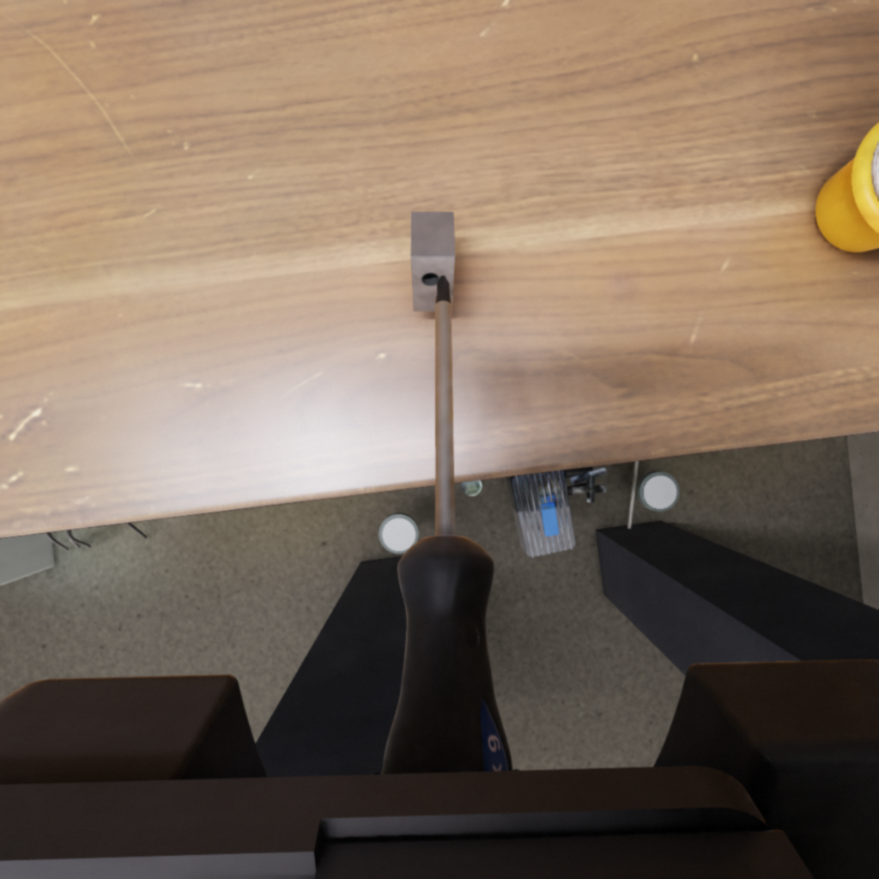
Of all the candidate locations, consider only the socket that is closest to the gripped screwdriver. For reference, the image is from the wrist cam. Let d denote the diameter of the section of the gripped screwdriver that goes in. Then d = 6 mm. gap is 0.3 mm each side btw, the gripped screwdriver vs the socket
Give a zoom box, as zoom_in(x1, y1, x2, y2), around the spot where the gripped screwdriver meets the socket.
zoom_in(380, 250, 500, 370)
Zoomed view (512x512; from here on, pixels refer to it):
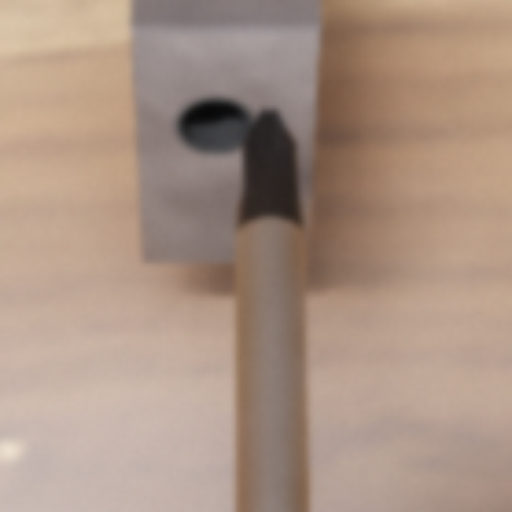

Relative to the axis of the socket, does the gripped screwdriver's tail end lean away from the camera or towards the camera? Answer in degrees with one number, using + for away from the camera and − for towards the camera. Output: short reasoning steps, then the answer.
If it were straight, the gripped screwdriver would be seen about 47° from end-on
It's seen about 49° from end-on
Its tail end leans 49 - 47 = 2° away from the camera, so its leading end points towards the camera
Answer: +2

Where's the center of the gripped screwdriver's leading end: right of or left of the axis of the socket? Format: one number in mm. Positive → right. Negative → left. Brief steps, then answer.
Leading end at [269, 113], socket at [215, 126]
Gap along the axis ≈ 5.2 mm
Pushed straight in, it lands at [268, 69]
Its miss has a component of 53.2 px right
Scale that way ≈ 10.96 px/mm
Offset = 53.2 / 10.96 = 4.9 mm
Answer: +4.9

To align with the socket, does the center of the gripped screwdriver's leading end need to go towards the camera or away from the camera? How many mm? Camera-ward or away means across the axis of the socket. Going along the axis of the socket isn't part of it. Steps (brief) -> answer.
Leading end at [269, 113], socket at [215, 126]
Gap along the axis ≈ 5.2 mm
Pushed straight in, it lands at [268, 69]
Its miss has a component of 56.7 px towards the camera
Scale that way ≈ 7.79 px/mm
Offset = 56.7 / 7.79 = 7.3 mm
Answer: away, 7.3 mm

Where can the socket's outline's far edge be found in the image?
[216, 151]

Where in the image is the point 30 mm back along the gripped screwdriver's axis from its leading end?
[270, 393]

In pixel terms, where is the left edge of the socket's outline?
[179, 126]

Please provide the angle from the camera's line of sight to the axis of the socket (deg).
48°

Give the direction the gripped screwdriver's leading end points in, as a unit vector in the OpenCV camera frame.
[0.00, -0.91, 0.41]

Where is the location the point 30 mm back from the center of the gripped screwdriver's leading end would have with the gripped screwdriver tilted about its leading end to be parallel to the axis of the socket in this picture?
[274, 388]
